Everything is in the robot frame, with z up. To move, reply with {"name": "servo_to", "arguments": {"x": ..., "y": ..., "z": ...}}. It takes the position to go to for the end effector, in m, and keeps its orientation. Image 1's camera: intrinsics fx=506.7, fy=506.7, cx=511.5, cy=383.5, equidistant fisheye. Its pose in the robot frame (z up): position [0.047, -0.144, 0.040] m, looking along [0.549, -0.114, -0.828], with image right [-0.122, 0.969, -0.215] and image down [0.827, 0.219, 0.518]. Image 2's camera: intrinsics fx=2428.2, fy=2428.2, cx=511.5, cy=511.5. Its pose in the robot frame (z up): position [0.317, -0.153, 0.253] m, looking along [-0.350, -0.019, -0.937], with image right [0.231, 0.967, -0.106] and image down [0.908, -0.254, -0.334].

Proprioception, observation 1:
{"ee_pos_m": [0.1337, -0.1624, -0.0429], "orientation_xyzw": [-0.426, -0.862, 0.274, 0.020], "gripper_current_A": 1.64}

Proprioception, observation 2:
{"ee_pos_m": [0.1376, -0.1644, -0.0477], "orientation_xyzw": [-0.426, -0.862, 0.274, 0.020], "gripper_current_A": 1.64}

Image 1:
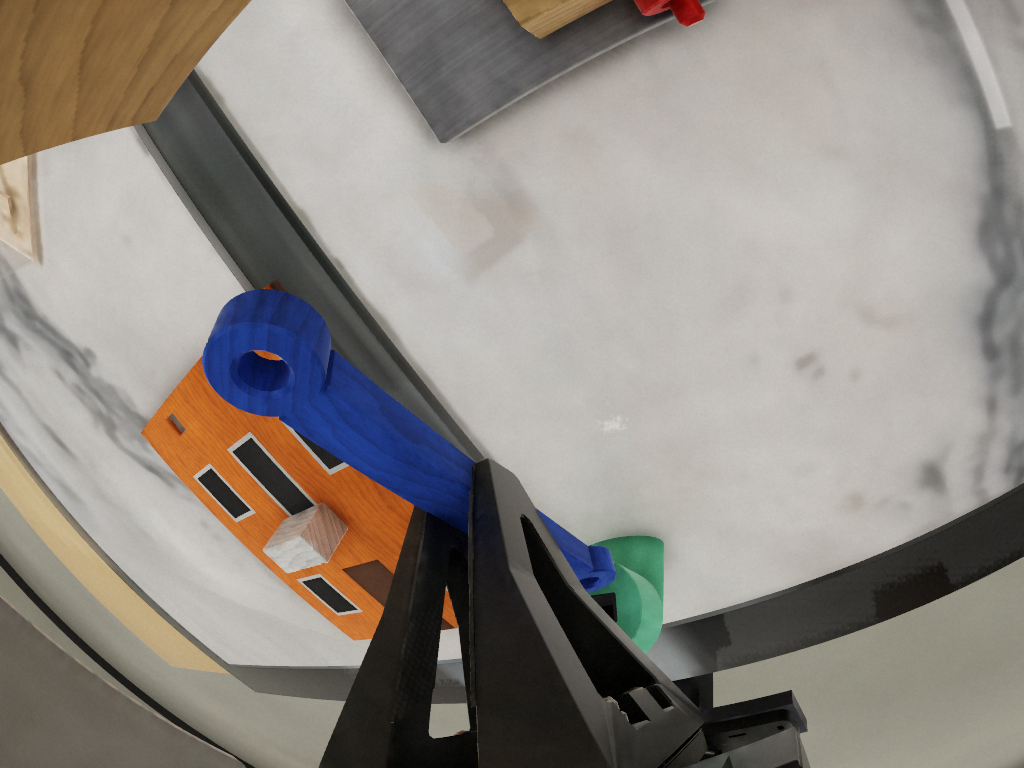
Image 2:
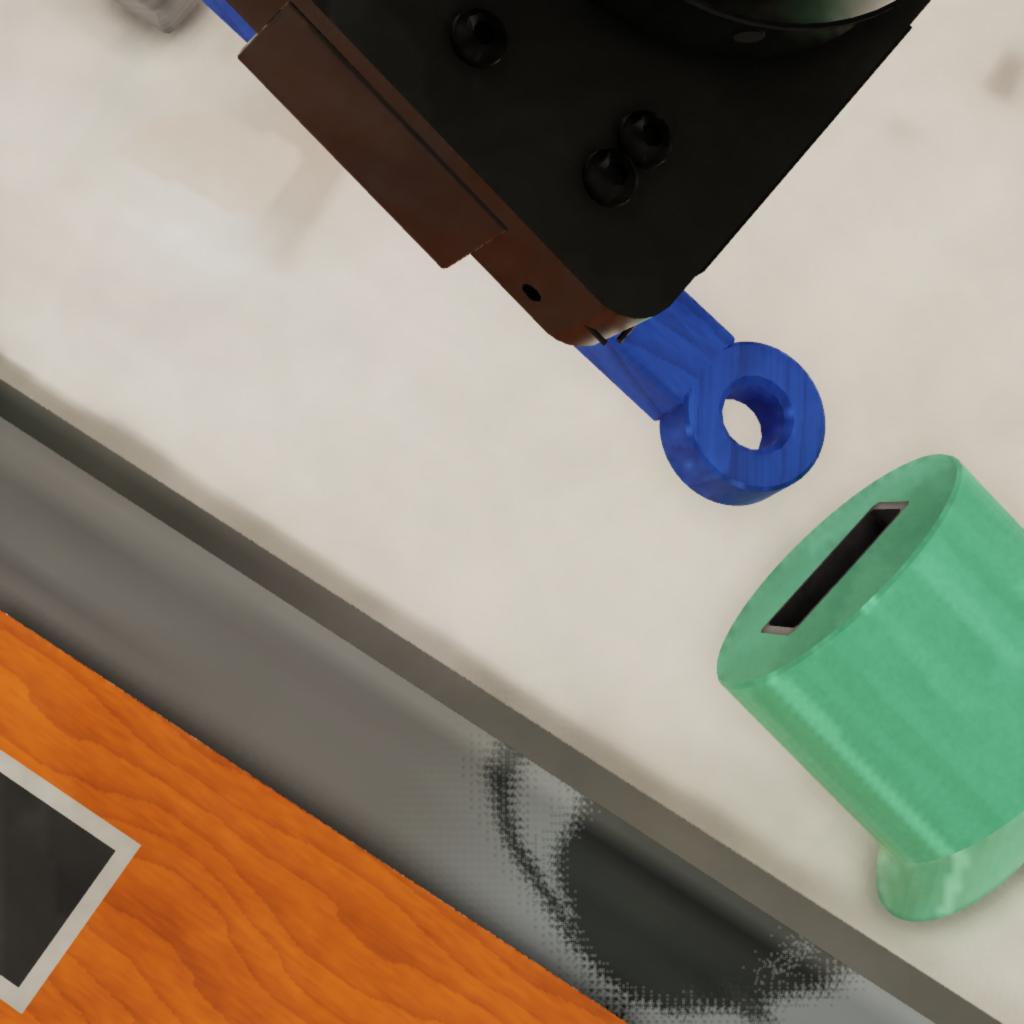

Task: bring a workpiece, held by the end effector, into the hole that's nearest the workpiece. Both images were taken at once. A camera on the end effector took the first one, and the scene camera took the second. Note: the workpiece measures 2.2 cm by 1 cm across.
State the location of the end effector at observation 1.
[0.1337, -0.1624, -0.0429]

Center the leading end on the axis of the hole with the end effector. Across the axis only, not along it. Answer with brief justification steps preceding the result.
Now at [0.1376, -0.1644, -0.0477]
Move by [0.0089, -0.0042, 0.0096]
x: 0.1376 + 0.0089 = 0.1465
y: -0.1644 - 0.0042 = -0.1686
z: -0.0477 + 0.0096 = -0.0381
Answer: {"name": "servo_to", "arguments": {"x": 0.1465, "y": -0.1686, "z": -0.0381}}
